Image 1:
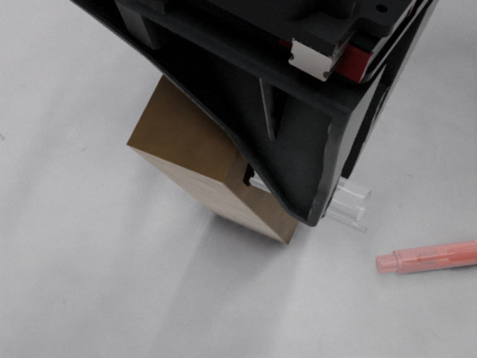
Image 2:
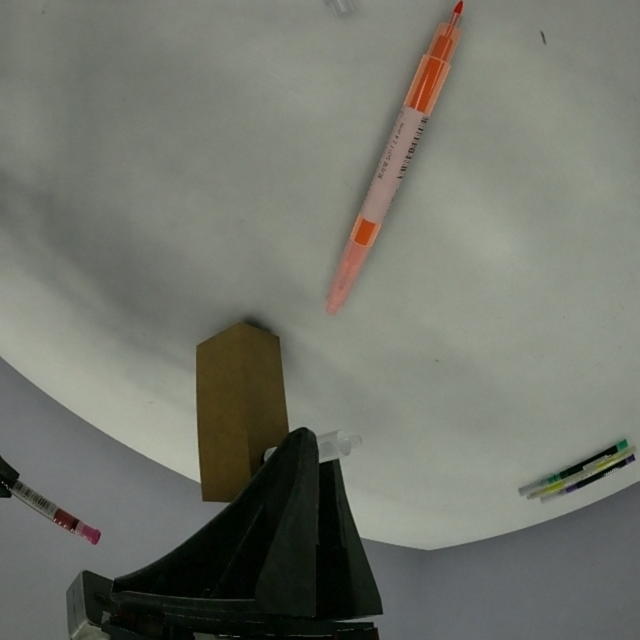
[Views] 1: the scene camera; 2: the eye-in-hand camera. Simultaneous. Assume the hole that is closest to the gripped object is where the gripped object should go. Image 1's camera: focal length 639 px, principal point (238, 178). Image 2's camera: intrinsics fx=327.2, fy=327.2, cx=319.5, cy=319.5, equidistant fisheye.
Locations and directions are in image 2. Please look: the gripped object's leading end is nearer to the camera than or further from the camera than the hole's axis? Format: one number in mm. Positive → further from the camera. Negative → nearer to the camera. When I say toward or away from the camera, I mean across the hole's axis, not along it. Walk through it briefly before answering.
Image 2: leading end at (274, 460), hole at (274, 464)
Image 1: leading end at (259, 164), hole at (256, 161)
Let g be the gap along the axis, d the offset away from image 2's camera, and s the offset downward in image 2
s ≈ -1.9 mm
In image 2 it looks 0.7 mm out along the axis: 0.72 g + 0.69 d + 0.01 s = 0.7
In image 1 it looks 0.5 mm across the axis (down is positive): 0.99 d - 0.17 s = 0.5
Solving: g = 0.8 mm, d = 0.2 mm
So: 0.2
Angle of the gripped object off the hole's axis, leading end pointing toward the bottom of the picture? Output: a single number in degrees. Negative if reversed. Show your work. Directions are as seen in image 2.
Leading end at (274, 460)
30 mm back along its center line: (326, 447)
If it were straight, that would be at (325, 452)
The difference has a component of 4.6 px toward the top of the picture
At about 2.28 px/mm, that's 4.6 / 2.28 = 2.0 mm
Its rear end leans asin(2.0 / 30) = 4° that way, so its leading end points toward the bottom of the picture
So: 4
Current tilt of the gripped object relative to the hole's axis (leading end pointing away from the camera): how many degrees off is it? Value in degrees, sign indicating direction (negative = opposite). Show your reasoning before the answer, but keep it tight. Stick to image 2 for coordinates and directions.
Leading end at (274, 460)
30 mm back along its center line: (326, 447)
If it were straight, that would be at (325, 452)
The difference has a component of 2.1 px further from the camera
At about 1.32 px/mm, that's 2.1 / 1.32 = 1.6 mm
Its rear end leans asin(1.6 / 30) = 3° that way, so its leading end points nearer to the camera
So: -3
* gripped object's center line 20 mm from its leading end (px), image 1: (309, 186)
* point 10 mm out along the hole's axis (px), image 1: (281, 170)
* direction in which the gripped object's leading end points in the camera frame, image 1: [-0.85, -0.40, 0.36]
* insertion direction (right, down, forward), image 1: [-0.85, -0.33, 0.41]
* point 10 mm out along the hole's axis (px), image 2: (289, 462)
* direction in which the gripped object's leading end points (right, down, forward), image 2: [-0.82, 0.41, 0.41]
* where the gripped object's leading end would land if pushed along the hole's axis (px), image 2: (273, 460)
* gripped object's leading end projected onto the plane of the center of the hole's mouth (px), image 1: (258, 163)
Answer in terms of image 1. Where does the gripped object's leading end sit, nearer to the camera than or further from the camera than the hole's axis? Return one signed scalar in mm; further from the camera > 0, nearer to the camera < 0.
1.9
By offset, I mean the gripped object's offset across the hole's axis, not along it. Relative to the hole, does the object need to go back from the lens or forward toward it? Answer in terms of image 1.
Forward toward the lens, 1.9 mm.
